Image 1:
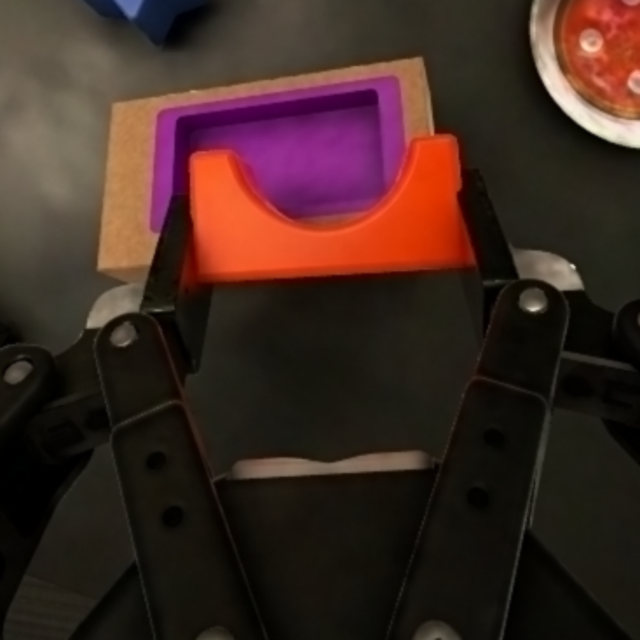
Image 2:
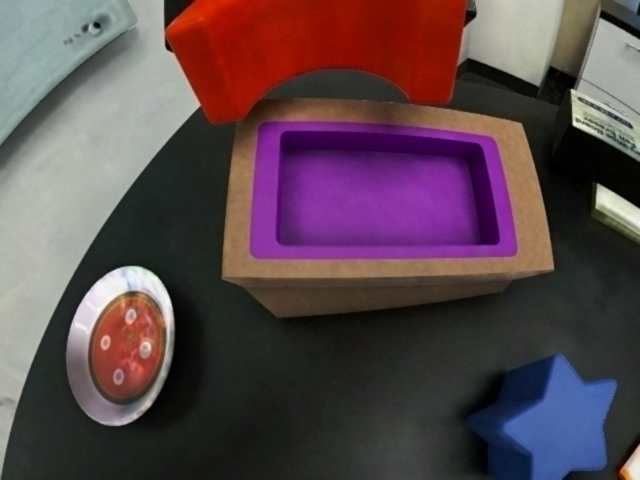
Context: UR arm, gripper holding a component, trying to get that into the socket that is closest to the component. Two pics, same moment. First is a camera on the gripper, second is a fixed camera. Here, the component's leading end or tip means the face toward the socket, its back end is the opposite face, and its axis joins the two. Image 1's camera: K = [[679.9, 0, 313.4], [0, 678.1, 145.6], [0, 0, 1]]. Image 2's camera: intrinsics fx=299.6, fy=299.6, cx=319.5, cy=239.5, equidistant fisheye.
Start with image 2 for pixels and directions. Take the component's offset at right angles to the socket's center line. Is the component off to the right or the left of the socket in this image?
The left
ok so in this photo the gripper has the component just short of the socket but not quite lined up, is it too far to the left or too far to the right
too far to the left
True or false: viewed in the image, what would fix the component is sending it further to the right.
True
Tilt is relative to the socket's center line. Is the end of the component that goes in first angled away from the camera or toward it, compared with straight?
toward
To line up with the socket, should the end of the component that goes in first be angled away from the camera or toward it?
away
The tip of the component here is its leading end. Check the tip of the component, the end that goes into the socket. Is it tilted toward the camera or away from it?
Toward the camera
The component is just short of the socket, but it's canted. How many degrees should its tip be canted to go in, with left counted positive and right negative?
+13°
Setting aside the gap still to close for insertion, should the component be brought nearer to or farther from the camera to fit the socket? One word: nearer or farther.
nearer
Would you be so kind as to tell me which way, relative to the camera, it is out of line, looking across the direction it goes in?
Away from the camera
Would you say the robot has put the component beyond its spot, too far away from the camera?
Yes
